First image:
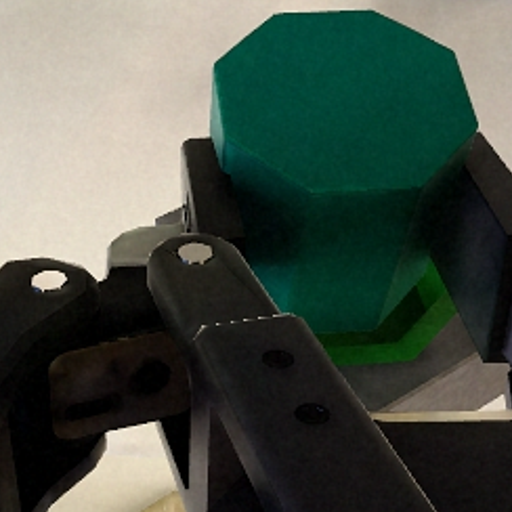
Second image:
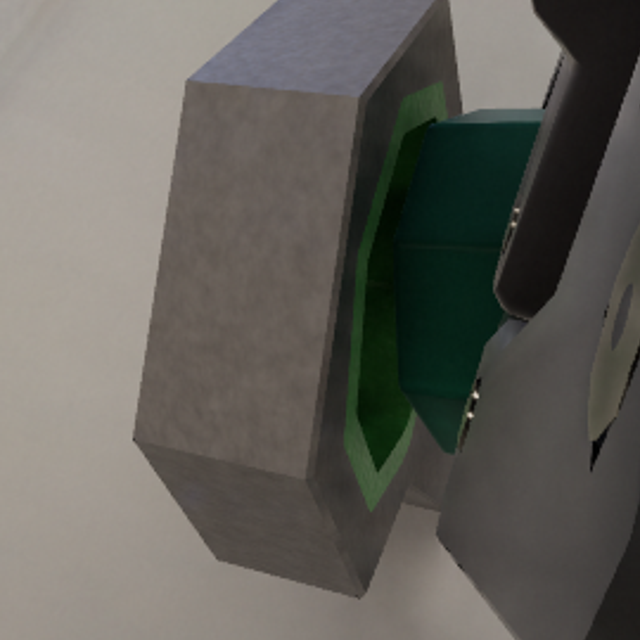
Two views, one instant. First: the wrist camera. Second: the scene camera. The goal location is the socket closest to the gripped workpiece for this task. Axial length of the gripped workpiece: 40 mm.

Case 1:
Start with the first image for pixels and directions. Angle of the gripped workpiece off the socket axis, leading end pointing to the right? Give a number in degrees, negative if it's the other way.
-4
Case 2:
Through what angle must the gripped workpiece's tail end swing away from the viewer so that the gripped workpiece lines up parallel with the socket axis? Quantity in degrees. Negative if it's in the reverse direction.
11
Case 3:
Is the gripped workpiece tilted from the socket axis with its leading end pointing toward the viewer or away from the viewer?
Away
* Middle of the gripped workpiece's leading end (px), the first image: [311, 247]
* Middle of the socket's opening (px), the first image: [327, 267]
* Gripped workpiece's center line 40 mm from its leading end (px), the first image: [344, 89]
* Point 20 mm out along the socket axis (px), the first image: [337, 183]
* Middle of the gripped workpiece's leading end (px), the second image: [455, 275]
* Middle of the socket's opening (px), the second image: [407, 290]
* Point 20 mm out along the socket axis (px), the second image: [589, 319]
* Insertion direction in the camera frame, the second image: [-0.90, -0.11, 0.41]
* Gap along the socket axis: 4.8 mm
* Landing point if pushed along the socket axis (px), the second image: [414, 269]
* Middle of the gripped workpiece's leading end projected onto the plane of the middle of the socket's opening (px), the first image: [309, 265]
